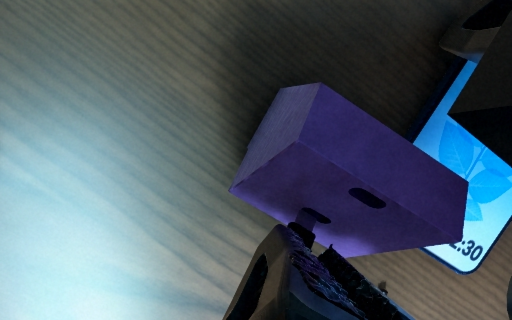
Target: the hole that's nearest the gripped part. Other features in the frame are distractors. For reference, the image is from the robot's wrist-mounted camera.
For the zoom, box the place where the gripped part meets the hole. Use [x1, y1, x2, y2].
[250, 160, 350, 260]
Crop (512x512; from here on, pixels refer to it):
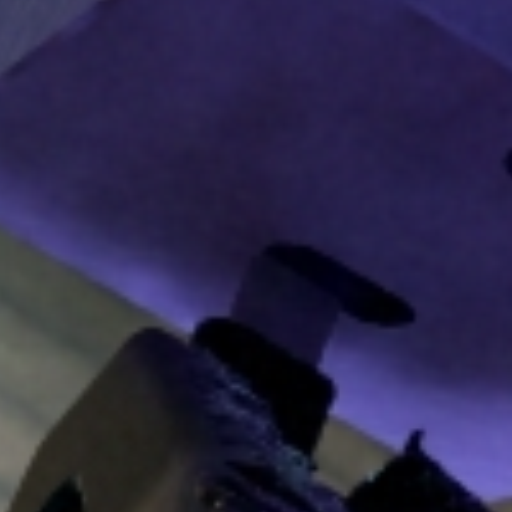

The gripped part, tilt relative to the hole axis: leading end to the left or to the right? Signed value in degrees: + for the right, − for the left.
2

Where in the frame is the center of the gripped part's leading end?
(297, 279)

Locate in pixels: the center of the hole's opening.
(338, 285)

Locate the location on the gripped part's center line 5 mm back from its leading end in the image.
(275, 336)

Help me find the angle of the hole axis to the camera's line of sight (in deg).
67°

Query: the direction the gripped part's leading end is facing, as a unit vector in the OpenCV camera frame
[0.40, -0.79, 0.46]

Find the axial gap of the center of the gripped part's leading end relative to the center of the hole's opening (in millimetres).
1 mm

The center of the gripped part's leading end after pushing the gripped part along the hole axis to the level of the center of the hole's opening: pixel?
(299, 273)

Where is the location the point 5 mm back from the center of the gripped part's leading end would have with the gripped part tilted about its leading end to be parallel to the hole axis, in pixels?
(277, 336)
